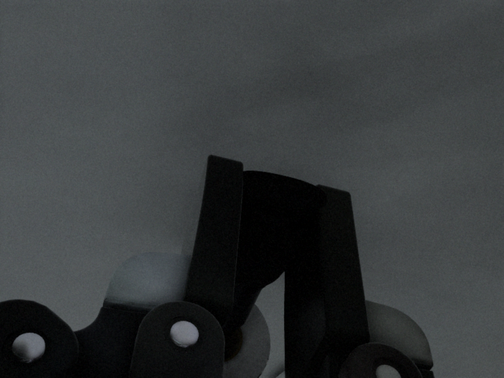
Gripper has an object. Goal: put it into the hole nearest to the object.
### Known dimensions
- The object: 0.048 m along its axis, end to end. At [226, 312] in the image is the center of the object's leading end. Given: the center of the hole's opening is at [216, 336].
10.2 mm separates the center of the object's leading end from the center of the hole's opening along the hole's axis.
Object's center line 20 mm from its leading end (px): [246, 267]
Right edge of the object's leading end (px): [247, 314]
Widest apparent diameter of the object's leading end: 43 px
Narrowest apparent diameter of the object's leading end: 37 px
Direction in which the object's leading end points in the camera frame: [-0.26, 0.65, 0.72]
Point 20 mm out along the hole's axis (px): [237, 306]
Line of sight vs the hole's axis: 24°
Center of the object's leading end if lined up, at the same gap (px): [226, 321]
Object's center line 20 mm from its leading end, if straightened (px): [249, 277]
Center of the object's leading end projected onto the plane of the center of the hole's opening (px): [216, 326]
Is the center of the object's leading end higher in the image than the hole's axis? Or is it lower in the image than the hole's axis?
Higher
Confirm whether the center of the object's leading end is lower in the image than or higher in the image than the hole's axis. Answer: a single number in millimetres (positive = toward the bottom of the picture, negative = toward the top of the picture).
-2.6
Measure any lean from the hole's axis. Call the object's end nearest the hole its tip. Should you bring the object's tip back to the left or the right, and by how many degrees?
The left, 2°
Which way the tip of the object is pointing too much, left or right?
It points too much to the right.
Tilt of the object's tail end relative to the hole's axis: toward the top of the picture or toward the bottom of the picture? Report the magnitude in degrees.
7° up
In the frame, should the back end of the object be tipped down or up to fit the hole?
down
